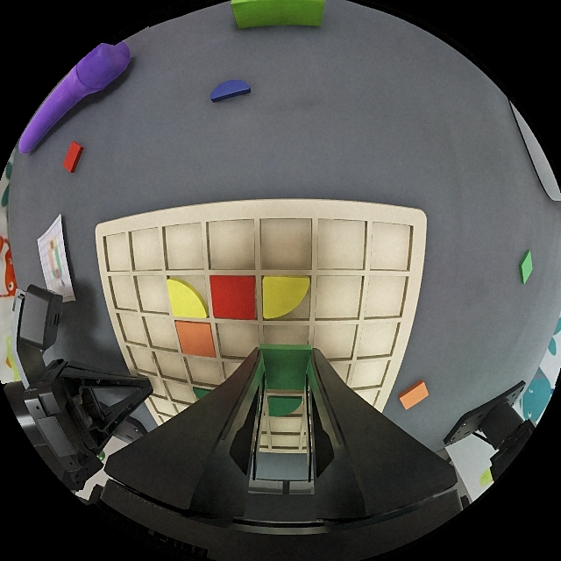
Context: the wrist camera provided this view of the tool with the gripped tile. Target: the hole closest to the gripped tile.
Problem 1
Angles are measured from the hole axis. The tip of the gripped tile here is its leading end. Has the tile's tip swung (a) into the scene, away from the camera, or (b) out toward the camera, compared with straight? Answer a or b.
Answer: a

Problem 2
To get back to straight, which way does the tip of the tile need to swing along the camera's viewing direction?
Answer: Toward the camera

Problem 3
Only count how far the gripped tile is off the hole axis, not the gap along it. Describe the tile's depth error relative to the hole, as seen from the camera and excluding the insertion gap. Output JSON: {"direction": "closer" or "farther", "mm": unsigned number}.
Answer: {"direction": "closer", "mm": 2.4}

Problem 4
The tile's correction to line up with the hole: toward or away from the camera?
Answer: Away
